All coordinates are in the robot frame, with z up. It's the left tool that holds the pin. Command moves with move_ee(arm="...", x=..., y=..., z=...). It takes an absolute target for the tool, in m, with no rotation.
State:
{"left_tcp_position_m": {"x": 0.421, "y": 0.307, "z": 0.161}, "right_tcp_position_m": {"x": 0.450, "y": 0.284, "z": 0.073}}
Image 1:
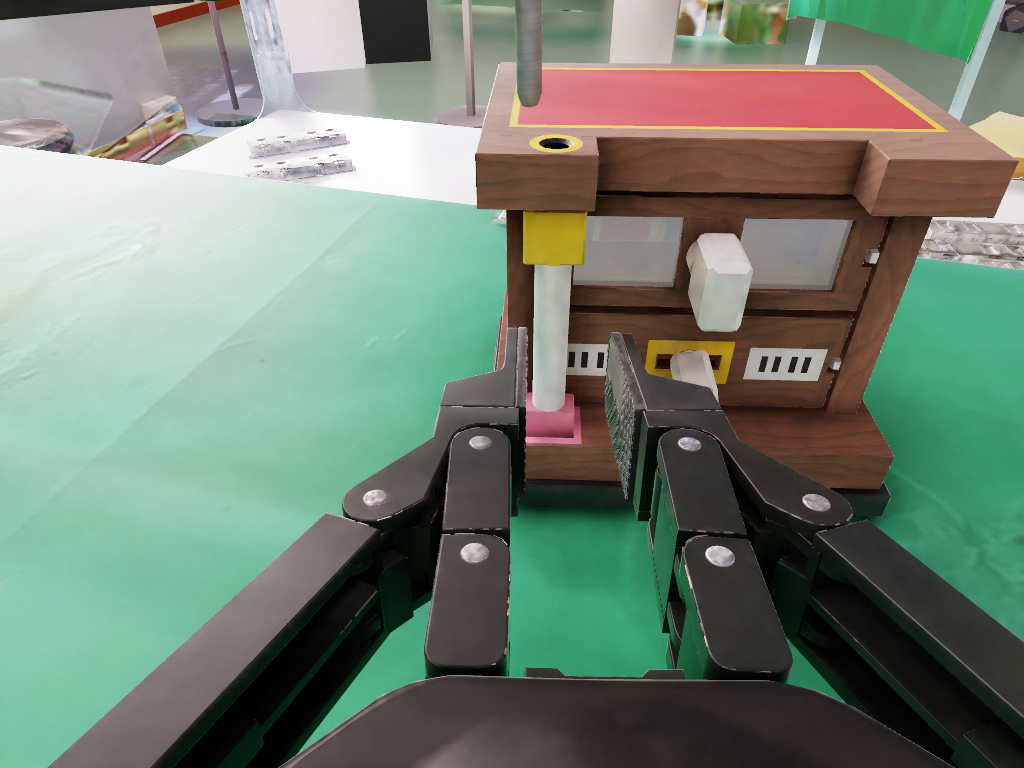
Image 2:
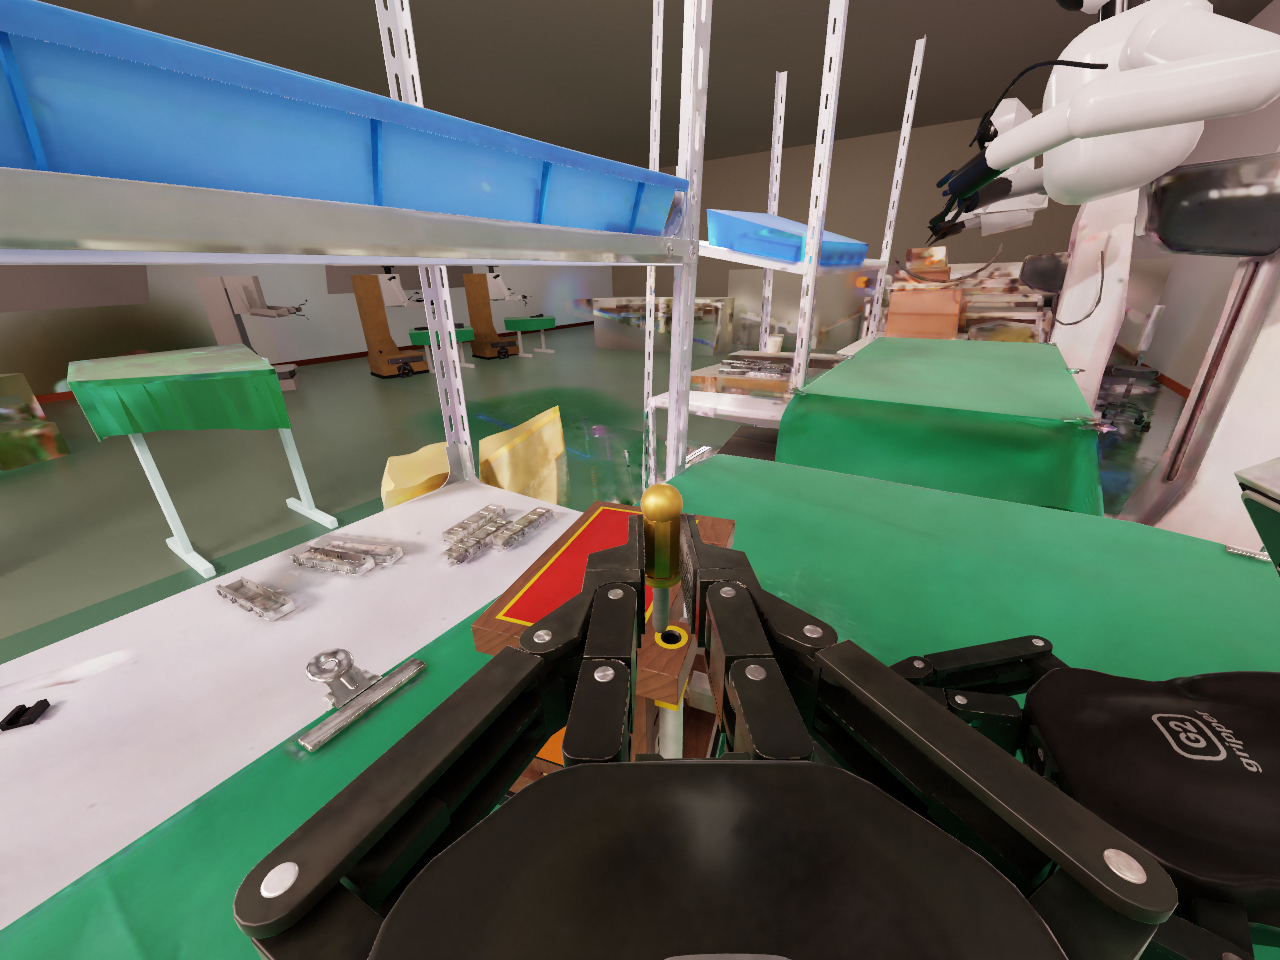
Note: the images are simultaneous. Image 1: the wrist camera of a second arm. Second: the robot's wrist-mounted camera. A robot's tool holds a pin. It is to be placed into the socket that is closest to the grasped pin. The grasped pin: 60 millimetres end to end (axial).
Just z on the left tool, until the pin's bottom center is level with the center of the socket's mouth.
move_ee(arm="left", x=0.421, y=0.307, z=0.153)
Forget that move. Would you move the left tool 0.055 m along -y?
move_ee(arm="left", x=0.421, y=0.252, z=0.161)
